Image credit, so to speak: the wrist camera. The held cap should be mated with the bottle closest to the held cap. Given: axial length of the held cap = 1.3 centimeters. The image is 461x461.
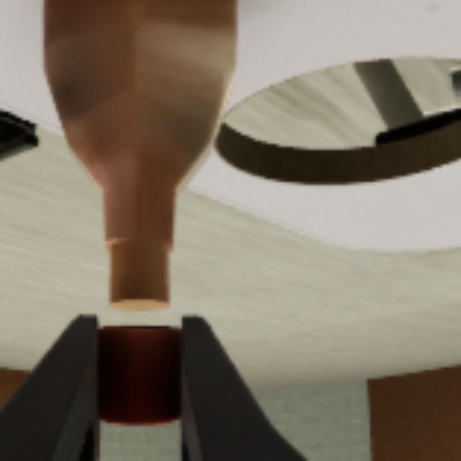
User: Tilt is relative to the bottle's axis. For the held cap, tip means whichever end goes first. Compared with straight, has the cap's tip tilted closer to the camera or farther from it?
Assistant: Closer to the camera.

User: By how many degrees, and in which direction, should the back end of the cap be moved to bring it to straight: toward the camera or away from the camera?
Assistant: 12°, toward the camera

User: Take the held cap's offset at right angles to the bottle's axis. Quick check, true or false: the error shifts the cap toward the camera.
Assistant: True

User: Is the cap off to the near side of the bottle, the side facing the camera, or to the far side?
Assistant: near
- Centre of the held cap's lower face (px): (139, 327)
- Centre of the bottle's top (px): (139, 305)
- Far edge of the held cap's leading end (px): (139, 325)

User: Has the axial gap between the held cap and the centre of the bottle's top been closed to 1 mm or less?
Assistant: No
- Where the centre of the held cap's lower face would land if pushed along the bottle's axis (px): (140, 293)
